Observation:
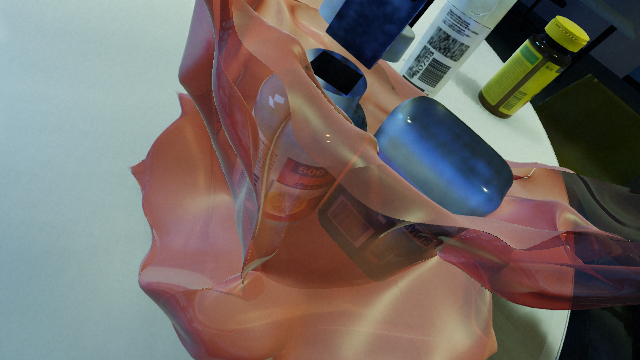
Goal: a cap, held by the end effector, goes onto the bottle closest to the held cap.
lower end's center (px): [360, 34]
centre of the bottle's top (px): [335, 71]
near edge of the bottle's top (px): [325, 90]
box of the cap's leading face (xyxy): [318, 6, 399, 62]
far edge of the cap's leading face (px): [364, 24]
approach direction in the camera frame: [-0.37, 0.57, 0.73]
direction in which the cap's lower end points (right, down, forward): [-0.47, 0.67, 0.58]
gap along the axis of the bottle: 1.50 cm
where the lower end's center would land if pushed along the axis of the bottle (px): [345, 63]
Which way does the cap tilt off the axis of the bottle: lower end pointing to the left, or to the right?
left
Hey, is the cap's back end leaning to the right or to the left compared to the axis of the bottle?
right
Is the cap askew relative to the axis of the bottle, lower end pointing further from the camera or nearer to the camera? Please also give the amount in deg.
nearer, 12°
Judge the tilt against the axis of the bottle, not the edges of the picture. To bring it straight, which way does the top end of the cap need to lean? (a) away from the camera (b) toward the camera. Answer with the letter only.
b
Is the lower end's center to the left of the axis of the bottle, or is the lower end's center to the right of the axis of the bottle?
right
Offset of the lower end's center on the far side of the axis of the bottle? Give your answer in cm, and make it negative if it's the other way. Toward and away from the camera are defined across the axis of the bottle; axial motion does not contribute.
1.01
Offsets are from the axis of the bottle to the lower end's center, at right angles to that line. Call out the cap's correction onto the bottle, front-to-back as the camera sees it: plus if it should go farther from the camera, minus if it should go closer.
-10.1 mm
